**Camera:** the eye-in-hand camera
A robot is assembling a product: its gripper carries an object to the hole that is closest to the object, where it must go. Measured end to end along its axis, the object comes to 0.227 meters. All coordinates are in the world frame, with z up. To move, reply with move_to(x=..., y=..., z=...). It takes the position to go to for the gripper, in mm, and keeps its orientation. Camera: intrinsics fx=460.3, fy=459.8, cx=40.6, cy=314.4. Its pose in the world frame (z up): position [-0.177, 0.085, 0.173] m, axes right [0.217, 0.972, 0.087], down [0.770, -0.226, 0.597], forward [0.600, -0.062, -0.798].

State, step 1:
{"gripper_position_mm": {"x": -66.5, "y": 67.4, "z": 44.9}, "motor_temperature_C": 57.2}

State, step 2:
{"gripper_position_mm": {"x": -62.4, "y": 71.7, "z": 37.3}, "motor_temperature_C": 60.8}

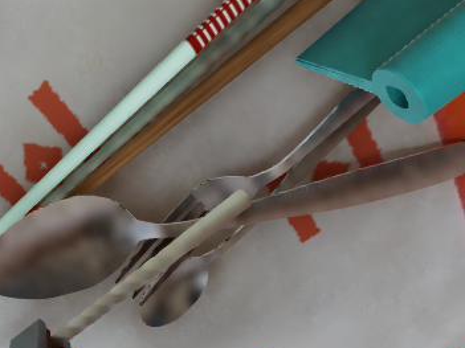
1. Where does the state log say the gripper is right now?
{"x": -62.4, "y": 71.7, "z": 37.3}
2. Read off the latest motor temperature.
60.8 C
